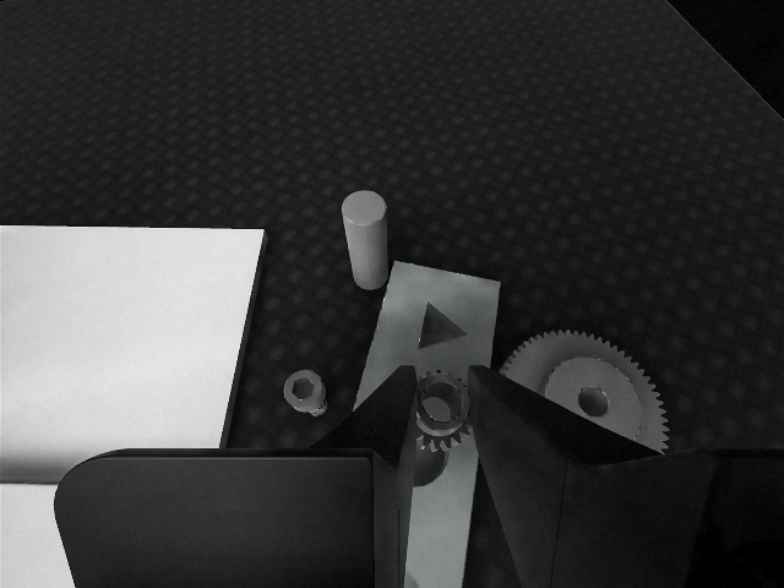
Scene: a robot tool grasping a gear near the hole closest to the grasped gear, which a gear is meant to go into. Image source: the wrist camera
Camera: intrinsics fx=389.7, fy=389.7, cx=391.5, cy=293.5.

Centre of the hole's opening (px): (413,447)
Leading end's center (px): (434,413)
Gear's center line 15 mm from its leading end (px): (439,405)
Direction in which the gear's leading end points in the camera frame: [-0.01, 0.44, 0.90]
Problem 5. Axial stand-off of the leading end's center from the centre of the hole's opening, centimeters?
Can't tell exactly from nearly end-on: about 0.10 to 1.60 cm. A side view would settle it.
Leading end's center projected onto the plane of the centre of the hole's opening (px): (430,420)
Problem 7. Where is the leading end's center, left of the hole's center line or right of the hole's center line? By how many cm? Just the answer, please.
0.59 cm right
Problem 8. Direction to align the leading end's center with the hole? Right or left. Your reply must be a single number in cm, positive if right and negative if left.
-0.59
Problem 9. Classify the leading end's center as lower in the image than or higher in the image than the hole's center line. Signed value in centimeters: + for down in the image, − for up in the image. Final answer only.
-0.86
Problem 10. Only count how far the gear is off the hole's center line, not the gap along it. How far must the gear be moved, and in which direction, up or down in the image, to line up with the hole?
8.6 mm down
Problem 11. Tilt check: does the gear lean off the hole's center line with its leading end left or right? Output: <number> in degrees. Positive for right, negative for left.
-1
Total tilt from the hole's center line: 1 degree
